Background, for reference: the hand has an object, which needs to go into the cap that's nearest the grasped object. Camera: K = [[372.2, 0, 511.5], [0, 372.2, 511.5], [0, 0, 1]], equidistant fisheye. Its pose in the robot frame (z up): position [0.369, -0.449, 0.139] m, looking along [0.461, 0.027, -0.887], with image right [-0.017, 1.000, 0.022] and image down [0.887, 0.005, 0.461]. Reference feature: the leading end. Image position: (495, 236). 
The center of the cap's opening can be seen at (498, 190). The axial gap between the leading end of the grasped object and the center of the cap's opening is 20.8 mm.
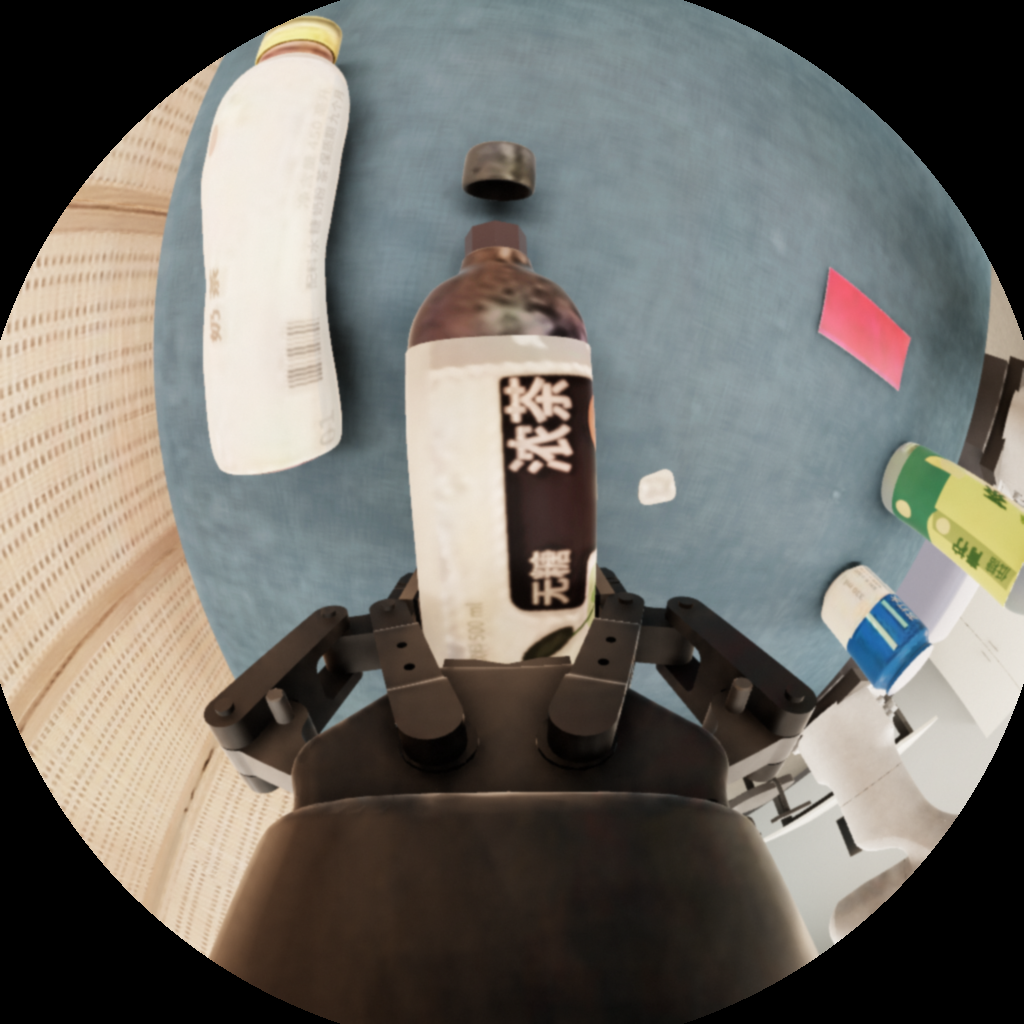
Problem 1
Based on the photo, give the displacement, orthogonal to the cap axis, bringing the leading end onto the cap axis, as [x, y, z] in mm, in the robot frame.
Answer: [0.0, -0.6, -0.4]
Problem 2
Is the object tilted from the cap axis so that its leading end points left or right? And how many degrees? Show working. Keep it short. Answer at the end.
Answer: Leading end at (495, 236)
50 mm back along its center line: (498, 354)
If it were straight, that would be at (486, 359)
The difference has a component of 11.2 px right
At about 2.71 px/mm, that's 11.2 / 2.71 = 4.1 mm
Its tail end leans asin(4.1 / 50) = 5° that way, so its leading end points left
Final answer: Left, 5°
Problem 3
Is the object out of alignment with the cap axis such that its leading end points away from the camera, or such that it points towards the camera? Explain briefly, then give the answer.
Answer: If it were straight, the object would be seen about 75° from end-on
It's seen about 56° from end-on
Its tail end leans 75 - 56 = 19° towards the camera, so its leading end points away from the camera
Final answer: Away
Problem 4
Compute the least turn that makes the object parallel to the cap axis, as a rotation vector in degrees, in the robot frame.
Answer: [1, 19, -6]
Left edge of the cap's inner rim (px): (465, 189)
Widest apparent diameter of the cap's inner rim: 63 px
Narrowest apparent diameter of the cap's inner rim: 21 px
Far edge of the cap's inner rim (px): (497, 200)
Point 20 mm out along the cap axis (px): (494, 235)
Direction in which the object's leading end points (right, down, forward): [-0.03, -0.99, -0.15]
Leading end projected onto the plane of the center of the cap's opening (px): (499, 190)
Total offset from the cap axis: 0.7 mm
